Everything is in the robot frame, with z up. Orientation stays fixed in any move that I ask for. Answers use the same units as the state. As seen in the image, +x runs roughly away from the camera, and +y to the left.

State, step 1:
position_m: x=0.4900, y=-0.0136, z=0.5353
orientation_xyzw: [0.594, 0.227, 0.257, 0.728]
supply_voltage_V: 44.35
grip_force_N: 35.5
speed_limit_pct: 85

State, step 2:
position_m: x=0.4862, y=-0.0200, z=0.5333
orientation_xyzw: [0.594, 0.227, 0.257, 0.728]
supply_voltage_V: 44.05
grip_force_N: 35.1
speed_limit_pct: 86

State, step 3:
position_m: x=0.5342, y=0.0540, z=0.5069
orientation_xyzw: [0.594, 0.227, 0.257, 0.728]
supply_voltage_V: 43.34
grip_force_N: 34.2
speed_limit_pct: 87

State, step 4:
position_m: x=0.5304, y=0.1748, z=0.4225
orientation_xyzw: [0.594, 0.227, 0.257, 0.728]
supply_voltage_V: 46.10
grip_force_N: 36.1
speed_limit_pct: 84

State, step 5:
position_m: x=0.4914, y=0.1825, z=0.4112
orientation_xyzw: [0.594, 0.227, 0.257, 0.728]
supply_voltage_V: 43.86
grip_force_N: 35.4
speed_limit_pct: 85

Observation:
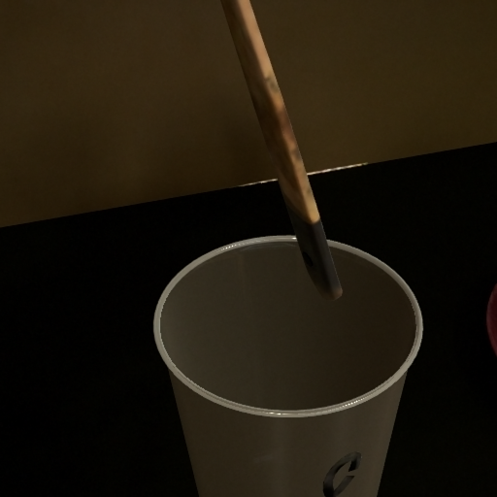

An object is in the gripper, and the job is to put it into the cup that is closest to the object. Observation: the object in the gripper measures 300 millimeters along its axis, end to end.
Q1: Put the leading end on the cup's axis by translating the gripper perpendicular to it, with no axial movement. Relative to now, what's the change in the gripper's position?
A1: x=-0.0115, y=0.0152, z=0.0000
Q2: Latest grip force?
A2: 35.4 N
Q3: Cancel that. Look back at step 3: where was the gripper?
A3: x=0.5342, y=0.0540, z=0.5069
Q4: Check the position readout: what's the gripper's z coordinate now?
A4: 0.4112
